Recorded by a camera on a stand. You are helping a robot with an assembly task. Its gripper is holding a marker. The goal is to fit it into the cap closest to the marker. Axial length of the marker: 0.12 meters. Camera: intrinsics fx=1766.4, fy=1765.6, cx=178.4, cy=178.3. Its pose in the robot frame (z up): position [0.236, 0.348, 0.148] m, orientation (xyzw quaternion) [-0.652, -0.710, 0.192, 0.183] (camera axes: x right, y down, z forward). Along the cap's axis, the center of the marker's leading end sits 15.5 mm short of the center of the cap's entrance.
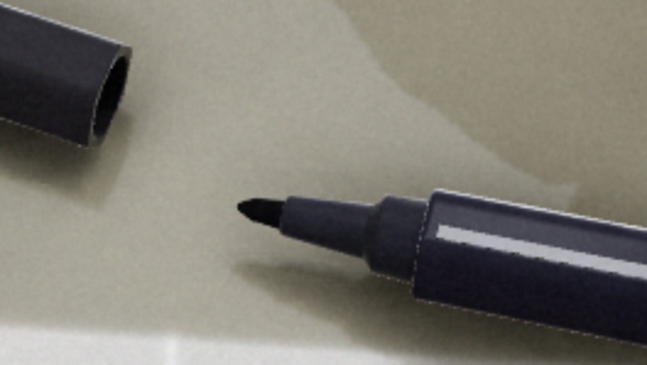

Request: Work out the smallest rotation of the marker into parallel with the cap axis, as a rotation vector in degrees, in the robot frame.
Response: [-6, 2, -5]
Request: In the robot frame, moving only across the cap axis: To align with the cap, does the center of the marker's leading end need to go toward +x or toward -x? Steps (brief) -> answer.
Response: Move toward the bottom of the picture ≈ -5.9 mm, along [0.83, -0.25, -0.50]
Move away from the viewer ≈ 3.5 mm, along [-0.48, 0.14, -0.87]
x: -5.9 × 0.83 + 3.5 × -0.48 = -6.6 mm
Answer: -x
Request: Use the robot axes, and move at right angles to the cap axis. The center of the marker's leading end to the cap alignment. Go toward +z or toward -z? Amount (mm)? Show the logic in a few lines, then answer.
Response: Move toward the bottom of the picture ≈ -5.9 mm, along [0.83, -0.25, -0.50]
Move away from the viewer ≈ 3.5 mm, along [-0.48, 0.14, -0.87]
z: -5.9 × -0.5 + 3.5 × -0.87 = -0.1 mm
Answer: -z, 0.1 mm
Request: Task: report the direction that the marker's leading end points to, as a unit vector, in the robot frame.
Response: [-0.20, -0.97, -0.11]
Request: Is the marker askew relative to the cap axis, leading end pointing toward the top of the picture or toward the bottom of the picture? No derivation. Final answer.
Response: down
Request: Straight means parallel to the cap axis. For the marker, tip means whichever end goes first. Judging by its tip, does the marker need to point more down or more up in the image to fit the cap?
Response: up
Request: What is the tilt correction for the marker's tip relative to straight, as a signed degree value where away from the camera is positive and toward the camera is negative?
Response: -3°
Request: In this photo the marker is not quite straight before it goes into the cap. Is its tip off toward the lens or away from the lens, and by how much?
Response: Away from the lens, 3°
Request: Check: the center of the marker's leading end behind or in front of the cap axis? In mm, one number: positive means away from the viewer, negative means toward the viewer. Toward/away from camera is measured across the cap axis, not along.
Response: -3.5
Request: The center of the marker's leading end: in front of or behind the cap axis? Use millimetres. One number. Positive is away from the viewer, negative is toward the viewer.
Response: -3.5
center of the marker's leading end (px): [236, 205]
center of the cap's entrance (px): [110, 96]
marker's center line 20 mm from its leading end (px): [450, 248]
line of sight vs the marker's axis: 79°
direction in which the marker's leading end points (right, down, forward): [-0.96, -0.19, 0.22]
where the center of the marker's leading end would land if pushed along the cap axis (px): [82, 153]
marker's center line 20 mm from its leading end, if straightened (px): [443, 276]
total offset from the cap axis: 6.9 mm
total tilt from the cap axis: 8°
